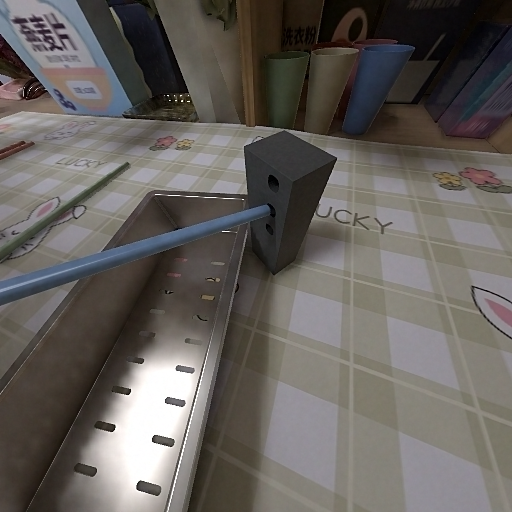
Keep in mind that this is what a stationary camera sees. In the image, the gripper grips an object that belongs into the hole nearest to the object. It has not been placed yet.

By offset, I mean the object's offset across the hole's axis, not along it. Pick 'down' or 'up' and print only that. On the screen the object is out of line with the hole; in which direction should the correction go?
down

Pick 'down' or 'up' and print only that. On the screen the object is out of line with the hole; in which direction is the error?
up

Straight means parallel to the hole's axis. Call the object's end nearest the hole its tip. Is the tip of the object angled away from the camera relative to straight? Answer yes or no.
no

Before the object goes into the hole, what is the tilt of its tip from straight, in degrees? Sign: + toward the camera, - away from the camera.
+3°

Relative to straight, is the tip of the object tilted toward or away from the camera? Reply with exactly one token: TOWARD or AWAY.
TOWARD

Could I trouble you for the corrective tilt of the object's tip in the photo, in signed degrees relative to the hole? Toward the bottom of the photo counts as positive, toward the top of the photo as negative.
-11°
